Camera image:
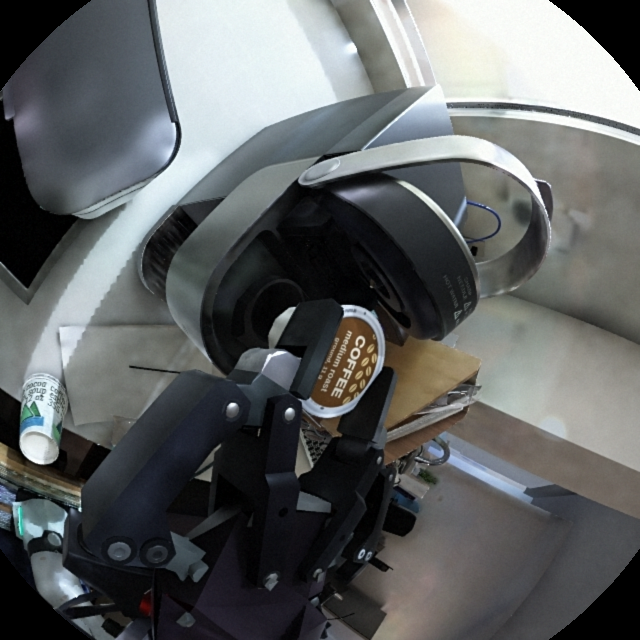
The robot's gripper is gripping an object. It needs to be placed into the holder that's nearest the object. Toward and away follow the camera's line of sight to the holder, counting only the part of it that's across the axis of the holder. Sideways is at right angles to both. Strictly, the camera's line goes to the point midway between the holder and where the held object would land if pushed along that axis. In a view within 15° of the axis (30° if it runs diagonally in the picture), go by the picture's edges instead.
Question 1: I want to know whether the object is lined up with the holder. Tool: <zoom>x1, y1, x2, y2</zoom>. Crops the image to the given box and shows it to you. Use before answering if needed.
<zoom>130, 210, 370, 450</zoom>
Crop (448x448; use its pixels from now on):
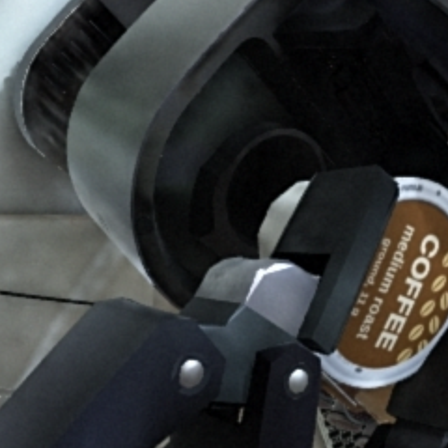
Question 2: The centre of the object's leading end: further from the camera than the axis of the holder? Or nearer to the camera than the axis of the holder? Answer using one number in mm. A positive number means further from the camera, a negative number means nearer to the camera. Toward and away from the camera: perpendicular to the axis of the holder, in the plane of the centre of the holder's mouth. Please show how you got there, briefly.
Leading end at (311, 239), holder at (276, 193)
Gap along the axis ≈ 41.0 mm
Pushed straight in, it lands at (239, 198)
Its miss has a component of 30.4 px nearer to the camera
Scale that way ≈ 2.08 px/mm
Offset = 30.4 / 2.08 = 14.6 mm
Final answer: -14.6
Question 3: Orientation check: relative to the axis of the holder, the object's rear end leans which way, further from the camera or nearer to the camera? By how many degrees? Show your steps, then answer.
If it were straight, the object would be seen about 47° from end-on
It's seen about 32° from end-on
Its rear end leans 47 - 32 = 15° nearer to the camera, so its leading end points further from the camera
Final answer: Nearer, 15°
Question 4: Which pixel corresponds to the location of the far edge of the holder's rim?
(313, 213)
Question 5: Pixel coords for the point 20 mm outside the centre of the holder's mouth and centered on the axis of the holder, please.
(310, 209)
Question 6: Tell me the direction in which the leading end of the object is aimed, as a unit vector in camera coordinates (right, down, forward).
[-0.53, -0.20, 0.82]
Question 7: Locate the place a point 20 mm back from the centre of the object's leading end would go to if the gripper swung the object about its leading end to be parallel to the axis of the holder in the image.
(357, 264)
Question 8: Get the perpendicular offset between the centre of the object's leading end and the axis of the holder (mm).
16.8 mm
